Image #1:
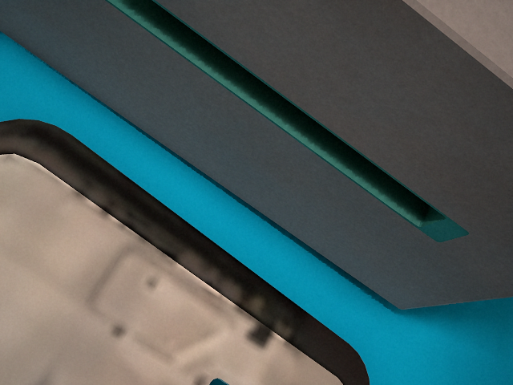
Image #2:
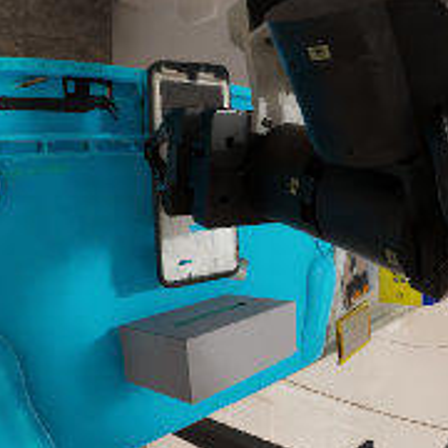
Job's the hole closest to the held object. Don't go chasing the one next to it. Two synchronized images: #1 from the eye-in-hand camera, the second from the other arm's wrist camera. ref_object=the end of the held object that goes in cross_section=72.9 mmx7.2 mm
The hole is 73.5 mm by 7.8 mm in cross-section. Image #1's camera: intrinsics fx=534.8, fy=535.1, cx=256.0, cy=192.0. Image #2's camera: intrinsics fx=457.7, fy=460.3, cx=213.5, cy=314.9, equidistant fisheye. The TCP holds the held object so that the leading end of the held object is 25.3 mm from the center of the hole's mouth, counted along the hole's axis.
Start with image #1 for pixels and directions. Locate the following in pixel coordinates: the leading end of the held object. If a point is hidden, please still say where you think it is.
(216, 251)
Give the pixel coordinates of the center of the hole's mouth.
(265, 100)
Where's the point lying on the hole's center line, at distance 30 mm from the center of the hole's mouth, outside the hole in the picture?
(168, 247)
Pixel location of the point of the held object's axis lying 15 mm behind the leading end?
(164, 336)
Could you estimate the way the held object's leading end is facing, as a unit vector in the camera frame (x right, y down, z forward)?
[0.47, -0.78, 0.42]
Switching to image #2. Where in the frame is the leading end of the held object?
(201, 282)
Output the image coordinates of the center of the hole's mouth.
(213, 313)
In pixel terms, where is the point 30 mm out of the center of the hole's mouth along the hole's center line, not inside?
(210, 275)
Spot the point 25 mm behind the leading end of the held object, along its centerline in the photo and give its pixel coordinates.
(198, 249)
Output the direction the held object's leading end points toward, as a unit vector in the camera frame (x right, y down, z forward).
[0.07, 0.97, 0.25]
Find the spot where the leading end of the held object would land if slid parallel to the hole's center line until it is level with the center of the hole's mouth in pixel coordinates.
(203, 314)
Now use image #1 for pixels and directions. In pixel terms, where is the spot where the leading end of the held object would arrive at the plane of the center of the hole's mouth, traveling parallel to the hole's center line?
(289, 131)
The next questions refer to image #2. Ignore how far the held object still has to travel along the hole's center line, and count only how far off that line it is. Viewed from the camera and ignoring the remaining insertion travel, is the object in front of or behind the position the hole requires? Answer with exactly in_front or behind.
in_front
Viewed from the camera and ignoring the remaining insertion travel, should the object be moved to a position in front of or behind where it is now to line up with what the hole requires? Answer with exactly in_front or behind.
behind
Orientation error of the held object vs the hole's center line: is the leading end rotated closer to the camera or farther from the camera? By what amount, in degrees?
0.6° farther
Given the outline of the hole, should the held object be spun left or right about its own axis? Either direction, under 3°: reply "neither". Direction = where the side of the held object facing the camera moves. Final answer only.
right
